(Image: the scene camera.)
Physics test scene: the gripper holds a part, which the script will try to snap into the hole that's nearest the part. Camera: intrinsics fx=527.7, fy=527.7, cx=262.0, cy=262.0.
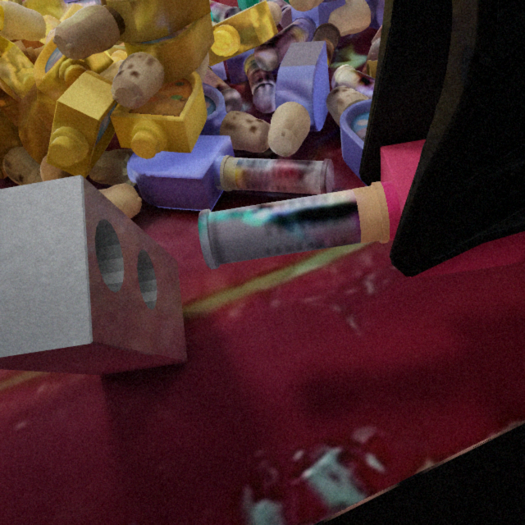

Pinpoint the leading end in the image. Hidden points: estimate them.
[204, 240]
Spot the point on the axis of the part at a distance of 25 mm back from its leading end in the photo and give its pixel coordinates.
[268, 229]
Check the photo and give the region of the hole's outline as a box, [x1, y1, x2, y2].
[137, 249, 156, 309]
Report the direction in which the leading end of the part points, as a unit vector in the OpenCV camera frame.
[-0.99, 0.15, 0.08]
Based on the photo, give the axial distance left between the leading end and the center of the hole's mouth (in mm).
25.6 mm
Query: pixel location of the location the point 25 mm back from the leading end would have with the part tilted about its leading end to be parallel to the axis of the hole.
[268, 229]
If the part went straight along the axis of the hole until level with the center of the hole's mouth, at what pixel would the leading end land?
[140, 250]
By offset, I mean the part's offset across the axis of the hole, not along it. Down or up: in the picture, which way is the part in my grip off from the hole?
up
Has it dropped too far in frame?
No
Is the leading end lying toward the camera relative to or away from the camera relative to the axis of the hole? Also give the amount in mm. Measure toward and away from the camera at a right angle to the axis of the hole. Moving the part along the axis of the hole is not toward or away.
toward, 3.1 mm
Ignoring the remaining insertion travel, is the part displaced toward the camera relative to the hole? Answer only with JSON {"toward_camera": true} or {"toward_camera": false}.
{"toward_camera": true}
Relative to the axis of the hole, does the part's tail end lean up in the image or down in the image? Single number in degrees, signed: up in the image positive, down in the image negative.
0
